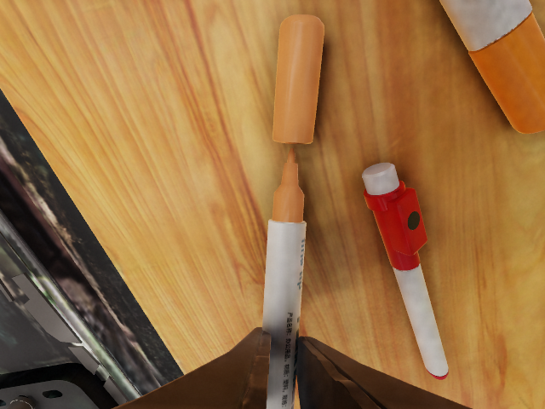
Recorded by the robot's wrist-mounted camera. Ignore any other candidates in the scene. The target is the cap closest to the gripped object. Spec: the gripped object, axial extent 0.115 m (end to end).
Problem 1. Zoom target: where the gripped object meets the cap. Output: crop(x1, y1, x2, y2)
crop(240, 110, 360, 230)
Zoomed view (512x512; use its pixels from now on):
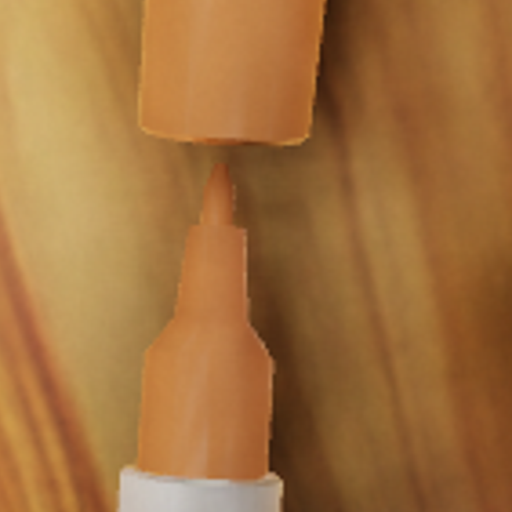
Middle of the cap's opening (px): [223, 135]
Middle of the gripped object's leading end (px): [220, 164]
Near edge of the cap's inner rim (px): [222, 144]
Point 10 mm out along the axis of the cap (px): [211, 266]
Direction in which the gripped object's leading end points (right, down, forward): [0.06, -1.00, -0.05]
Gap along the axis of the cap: 2 mm
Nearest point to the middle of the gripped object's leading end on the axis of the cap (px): [220, 168]

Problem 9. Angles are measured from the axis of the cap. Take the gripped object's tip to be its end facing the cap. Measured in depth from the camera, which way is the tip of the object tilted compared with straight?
Away from the camera

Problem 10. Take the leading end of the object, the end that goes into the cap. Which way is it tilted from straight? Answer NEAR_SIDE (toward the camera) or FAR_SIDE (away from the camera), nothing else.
FAR_SIDE

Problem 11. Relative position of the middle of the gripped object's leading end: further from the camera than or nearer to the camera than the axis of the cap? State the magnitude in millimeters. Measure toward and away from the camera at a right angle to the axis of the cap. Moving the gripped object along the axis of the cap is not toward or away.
Unclear from this view: probably between 4 mm nearer and 8 mm further. I'd look again from closer, or from another side.

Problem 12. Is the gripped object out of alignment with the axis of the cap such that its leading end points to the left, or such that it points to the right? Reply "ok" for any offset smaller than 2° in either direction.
ok

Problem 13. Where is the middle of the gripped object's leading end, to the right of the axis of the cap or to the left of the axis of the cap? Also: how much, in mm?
0 mm
